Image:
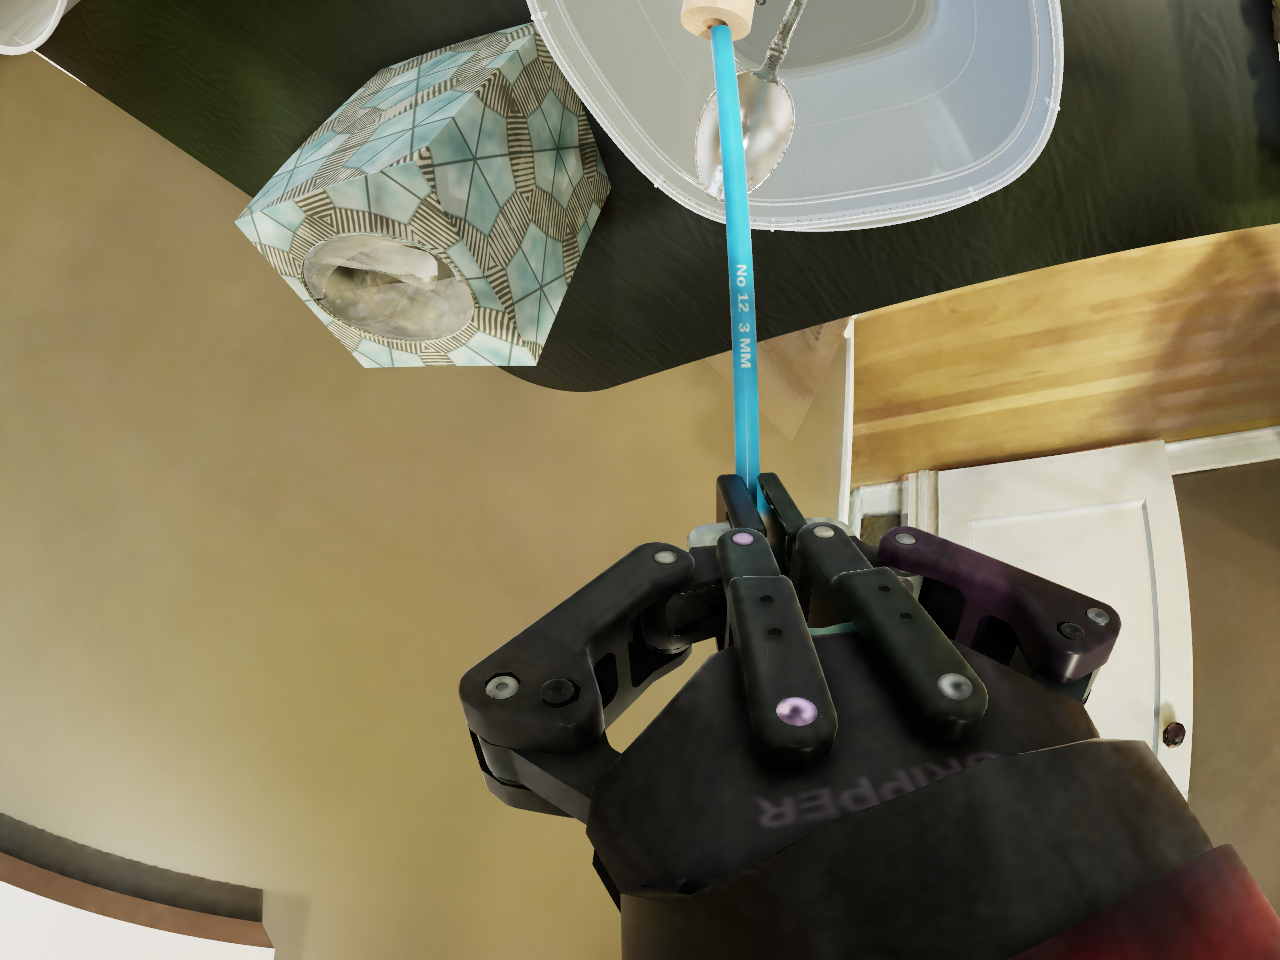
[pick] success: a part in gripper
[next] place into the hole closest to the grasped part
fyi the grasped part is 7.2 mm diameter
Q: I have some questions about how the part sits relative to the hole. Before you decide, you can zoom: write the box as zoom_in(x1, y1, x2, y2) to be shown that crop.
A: zoom_in(660, 0, 760, 100)
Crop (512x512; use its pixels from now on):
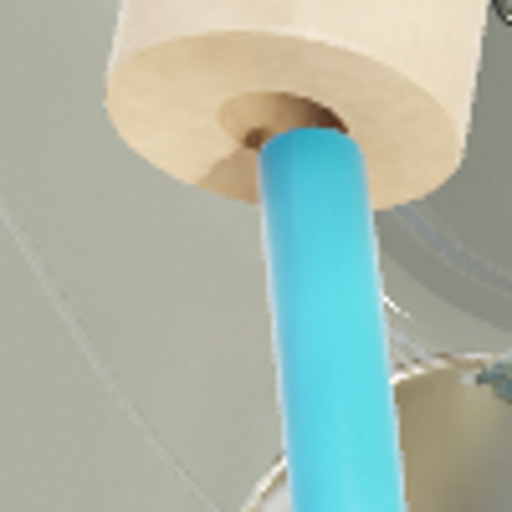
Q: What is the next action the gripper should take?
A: Tilt the part's tail end 12.0° left and 6.5° away from the camera, pivoting on its leading end. Move the part 2 mm left and 1 mm towards the camera. Then guide it straight in.
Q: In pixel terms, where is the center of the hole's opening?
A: (282, 125)
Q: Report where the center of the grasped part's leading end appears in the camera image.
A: (309, 151)
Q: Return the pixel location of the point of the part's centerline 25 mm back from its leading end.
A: (341, 445)
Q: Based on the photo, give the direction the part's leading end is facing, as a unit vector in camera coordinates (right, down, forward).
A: [-0.03, -0.99, -0.12]
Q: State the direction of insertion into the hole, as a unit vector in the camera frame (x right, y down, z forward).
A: [0.17, -0.96, -0.23]
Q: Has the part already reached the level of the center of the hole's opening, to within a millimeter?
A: yes
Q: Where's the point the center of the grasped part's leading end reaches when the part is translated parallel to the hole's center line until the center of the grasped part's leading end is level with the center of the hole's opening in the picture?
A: (311, 141)
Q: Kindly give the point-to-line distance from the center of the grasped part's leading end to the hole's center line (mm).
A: 2 mm
